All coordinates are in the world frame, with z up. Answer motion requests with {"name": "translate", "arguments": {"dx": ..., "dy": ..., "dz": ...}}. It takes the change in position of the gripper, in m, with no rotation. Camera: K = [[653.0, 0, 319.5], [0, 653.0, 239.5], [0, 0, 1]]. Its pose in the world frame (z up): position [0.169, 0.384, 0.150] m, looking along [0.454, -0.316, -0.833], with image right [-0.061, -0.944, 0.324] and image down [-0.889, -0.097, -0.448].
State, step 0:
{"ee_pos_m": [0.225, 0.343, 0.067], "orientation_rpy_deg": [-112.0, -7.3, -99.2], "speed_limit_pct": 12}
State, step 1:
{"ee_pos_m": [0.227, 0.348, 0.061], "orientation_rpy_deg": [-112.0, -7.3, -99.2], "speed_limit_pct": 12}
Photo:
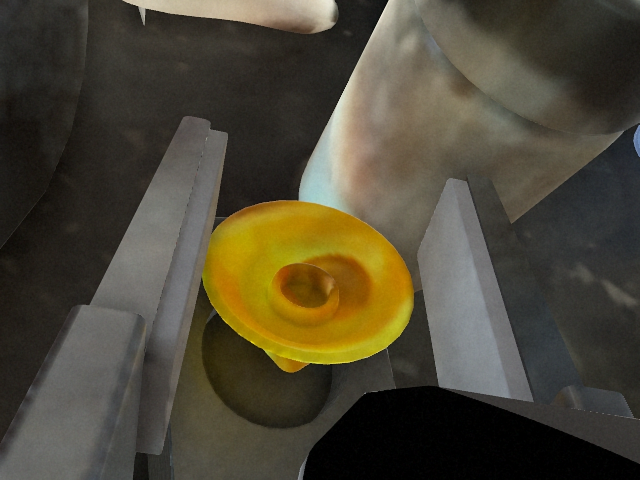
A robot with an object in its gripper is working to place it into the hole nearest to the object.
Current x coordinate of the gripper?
0.227 m
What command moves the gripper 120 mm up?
{"name": "translate", "arguments": {"dx": 0.000, "dy": 0.000, "dz": 0.120}}
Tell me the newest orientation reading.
[-112.0, -7.3, -99.2]
